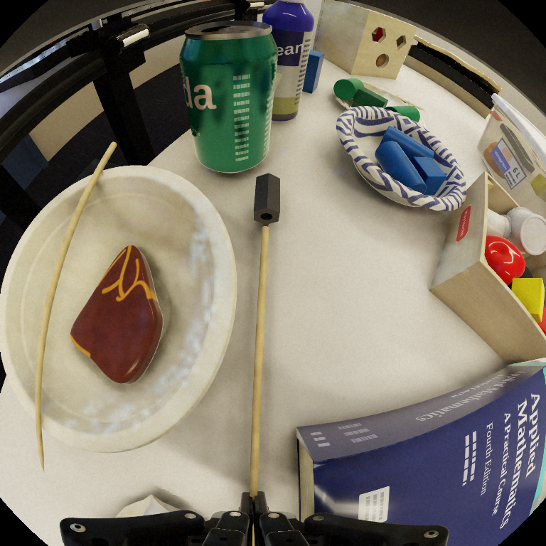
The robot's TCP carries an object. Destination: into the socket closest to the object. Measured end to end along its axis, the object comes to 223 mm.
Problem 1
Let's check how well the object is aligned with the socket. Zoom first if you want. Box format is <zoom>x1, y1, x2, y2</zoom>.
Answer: <zoom>230, 180, 330, 280</zoom>
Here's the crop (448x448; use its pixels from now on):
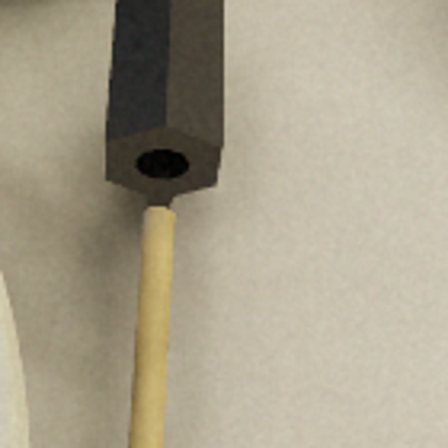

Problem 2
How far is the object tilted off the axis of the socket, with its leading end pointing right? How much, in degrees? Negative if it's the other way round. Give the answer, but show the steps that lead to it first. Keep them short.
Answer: Leading end at (159, 212)
20 mm back along its center line: (151, 335)
If it were straight, that would be at (154, 335)
The difference has a component of 2.7 px left
At about 7.35 px/mm, that's 2.7 / 7.35 = 0.4 mm
Its back end leans asin(0.4 / 20) = 1° that way, so its leading end points right
Answer: 1

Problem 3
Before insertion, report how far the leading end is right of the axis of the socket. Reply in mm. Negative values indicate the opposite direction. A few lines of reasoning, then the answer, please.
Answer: Leading end at (159, 212), socket at (162, 164)
Gap along the axis ≈ 6.2 mm
Pushed straight in, it lands at (160, 177)
Its miss has a component of 1.4 px left
Scale that way ≈ 6.86 px/mm
Offset = 1.4 / 6.86 = 0.2 mm
Answer: -0.2

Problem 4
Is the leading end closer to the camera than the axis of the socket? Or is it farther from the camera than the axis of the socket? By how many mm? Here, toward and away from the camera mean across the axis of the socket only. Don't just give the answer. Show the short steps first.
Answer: Leading end at (159, 212), socket at (162, 164)
Gap along the axis ≈ 6.2 mm
Pushed straight in, it lands at (160, 177)
Its miss has a component of 13.4 px farther from the camera
Scale that way ≈ 3.87 px/mm
Offset = 13.4 / 3.87 = 3.5 mm
Answer: Farther, 3.5 mm
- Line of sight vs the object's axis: 57°
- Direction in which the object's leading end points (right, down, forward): [0.04, -0.93, 0.37]
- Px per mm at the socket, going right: 6.9
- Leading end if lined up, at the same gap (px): (161, 199)
